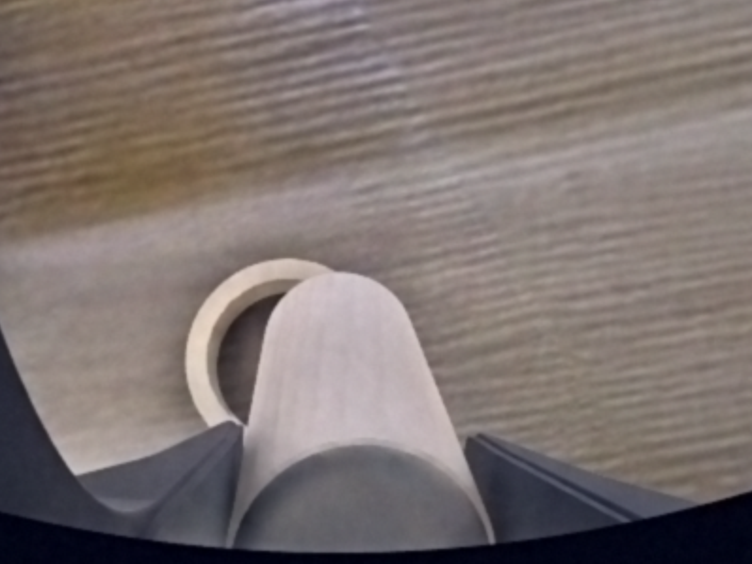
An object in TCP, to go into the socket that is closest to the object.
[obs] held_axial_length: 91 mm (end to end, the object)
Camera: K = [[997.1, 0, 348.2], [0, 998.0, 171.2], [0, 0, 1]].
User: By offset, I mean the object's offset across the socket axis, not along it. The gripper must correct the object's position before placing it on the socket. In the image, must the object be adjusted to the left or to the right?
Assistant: To the left
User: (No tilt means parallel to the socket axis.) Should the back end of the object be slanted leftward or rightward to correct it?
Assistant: It should be slanted leftward.
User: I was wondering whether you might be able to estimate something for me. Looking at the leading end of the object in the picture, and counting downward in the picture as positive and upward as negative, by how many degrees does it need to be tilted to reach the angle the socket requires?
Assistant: +23.5°
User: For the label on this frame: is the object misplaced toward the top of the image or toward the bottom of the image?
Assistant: Top
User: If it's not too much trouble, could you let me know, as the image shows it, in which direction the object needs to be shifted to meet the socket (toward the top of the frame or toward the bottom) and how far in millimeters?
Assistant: Toward the bottom of the frame, 0.6 mm
